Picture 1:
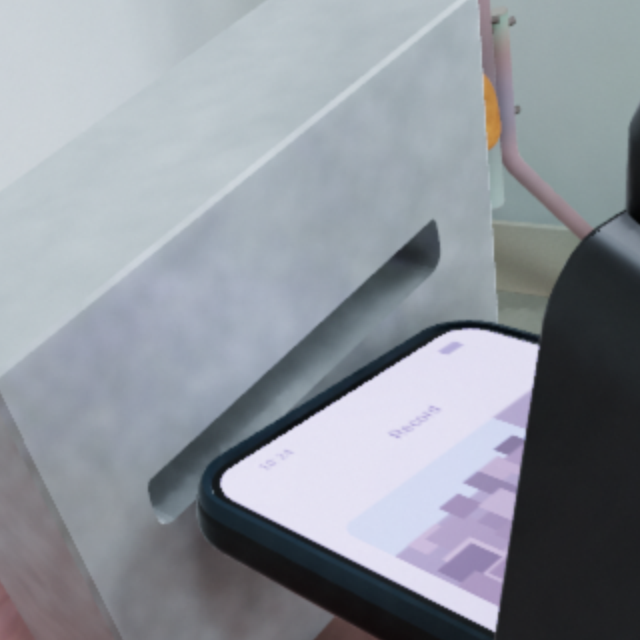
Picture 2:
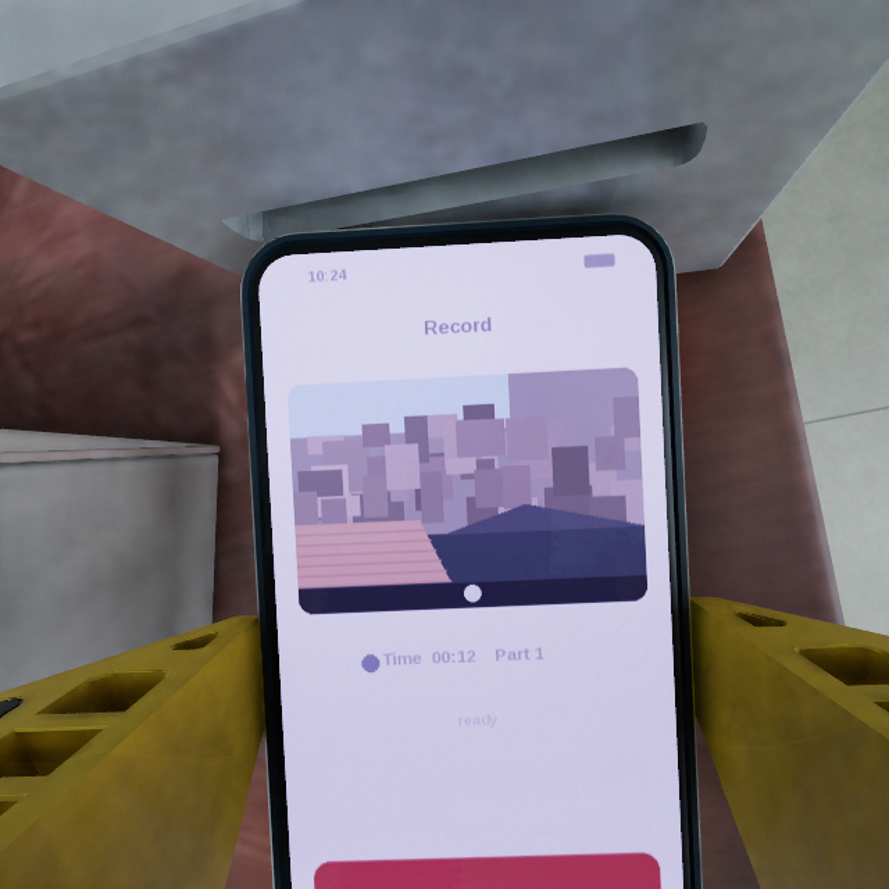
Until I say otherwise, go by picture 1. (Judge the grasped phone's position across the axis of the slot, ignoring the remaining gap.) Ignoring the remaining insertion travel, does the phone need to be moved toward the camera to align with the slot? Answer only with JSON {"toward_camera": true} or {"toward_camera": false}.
{"toward_camera": true}
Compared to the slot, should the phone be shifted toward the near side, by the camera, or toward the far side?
Toward the near side, 6.9 mm.
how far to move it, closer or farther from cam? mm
closer, 6.9 mm
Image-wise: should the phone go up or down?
Up
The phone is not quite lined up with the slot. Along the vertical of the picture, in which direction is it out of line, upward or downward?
Downward
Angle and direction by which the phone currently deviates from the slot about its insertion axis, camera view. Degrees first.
14° clockwise
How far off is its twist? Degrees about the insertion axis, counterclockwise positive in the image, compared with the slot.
-14
